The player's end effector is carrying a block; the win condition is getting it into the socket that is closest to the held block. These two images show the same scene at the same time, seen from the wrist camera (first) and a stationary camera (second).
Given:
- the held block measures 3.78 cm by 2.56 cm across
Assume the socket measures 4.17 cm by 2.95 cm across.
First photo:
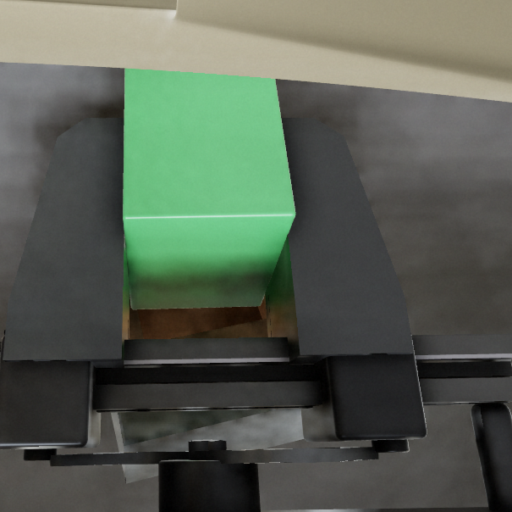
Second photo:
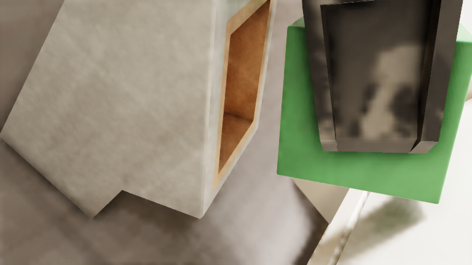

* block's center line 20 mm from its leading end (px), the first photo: (196, 172)

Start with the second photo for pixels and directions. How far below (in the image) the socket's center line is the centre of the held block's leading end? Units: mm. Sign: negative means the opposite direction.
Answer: -2.4
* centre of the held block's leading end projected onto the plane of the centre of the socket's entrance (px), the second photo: (246, 78)
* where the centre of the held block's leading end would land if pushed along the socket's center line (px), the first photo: (188, 255)
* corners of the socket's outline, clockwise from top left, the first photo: (110, 186), (225, 168), (280, 315), (144, 344)

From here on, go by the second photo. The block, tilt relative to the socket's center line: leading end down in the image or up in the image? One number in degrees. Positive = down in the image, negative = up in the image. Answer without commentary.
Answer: 8

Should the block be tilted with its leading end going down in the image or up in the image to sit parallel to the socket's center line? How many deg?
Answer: 8 degrees up
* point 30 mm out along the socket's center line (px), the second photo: (352, 117)

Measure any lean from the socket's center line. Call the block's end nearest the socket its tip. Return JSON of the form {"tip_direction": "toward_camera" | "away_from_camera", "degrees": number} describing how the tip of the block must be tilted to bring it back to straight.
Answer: {"tip_direction": "toward_camera", "degrees": 2}

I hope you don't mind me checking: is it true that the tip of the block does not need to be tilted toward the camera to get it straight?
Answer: No
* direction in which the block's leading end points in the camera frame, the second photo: [-0.95, -0.15, 0.29]
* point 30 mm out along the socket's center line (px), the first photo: (198, 161)

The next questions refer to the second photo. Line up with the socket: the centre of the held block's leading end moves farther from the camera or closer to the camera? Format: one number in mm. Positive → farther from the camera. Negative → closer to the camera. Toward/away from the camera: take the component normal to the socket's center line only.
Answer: 0.4
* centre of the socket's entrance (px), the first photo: (189, 246)
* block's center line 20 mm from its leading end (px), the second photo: (370, 100)

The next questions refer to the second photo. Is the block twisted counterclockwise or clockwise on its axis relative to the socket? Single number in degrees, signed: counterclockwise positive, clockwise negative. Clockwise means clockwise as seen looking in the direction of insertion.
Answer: -11
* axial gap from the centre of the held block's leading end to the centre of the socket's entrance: 13.1 mm
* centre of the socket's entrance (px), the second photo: (244, 86)
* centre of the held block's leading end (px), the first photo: (191, 221)
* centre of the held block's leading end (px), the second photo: (292, 90)

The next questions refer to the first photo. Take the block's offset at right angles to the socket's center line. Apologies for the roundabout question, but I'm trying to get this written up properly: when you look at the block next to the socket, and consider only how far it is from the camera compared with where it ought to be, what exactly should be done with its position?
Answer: Move it farther from the camera
